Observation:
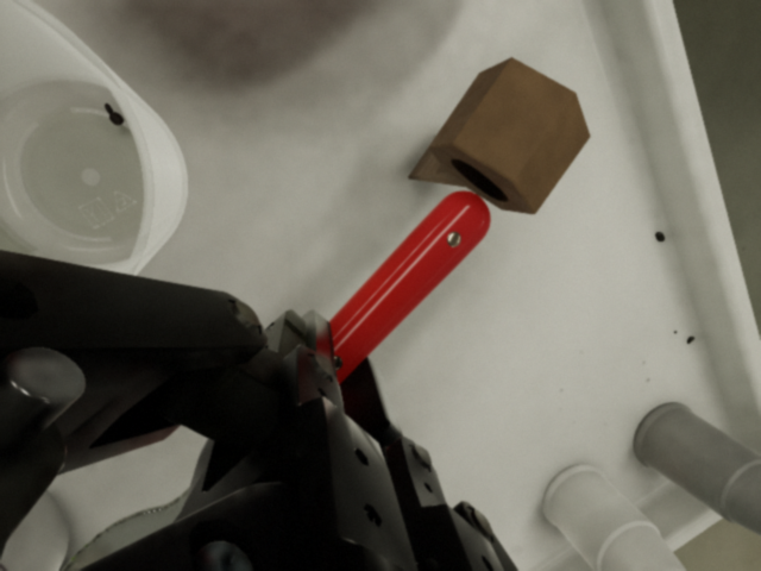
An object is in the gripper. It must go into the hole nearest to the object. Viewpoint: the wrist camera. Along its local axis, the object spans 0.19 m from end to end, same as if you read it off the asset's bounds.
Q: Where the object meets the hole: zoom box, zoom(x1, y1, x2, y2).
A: zoom(300, 90, 560, 350)
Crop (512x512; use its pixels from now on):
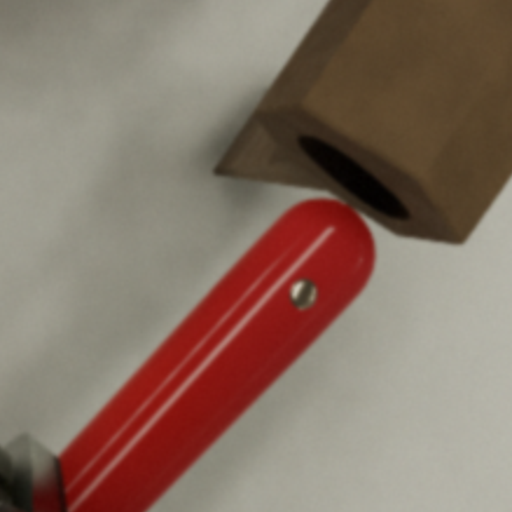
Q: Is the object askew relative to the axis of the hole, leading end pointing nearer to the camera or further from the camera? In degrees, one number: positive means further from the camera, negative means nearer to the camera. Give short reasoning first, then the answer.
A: If it were straight, the object would be seen about 77° from end-on
It's seen about 66° from end-on
Its back end leans 77 - 66 = 11° nearer to the camera, so its leading end points further from the camera
Answer: 11
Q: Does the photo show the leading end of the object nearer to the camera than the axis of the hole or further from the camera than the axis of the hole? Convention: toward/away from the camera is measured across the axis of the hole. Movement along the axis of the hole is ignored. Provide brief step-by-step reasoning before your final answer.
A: Leading end at (357, 217), hole at (353, 178)
Gap along the axis ≈ 3.3 mm
Pushed straight in, it lands at (369, 199)
Its miss has a component of 8.3 px further from the camera
Scale that way ≈ 1.68 px/mm
Offset = 8.3 / 1.68 = 4.9 mm
Answer: further
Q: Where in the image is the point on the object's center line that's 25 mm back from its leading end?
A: (248, 330)
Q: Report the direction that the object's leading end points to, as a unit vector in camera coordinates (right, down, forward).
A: [0.69, -0.71, 0.12]
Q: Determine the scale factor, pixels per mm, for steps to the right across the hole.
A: 6.7
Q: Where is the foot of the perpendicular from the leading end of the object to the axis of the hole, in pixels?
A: (340, 197)
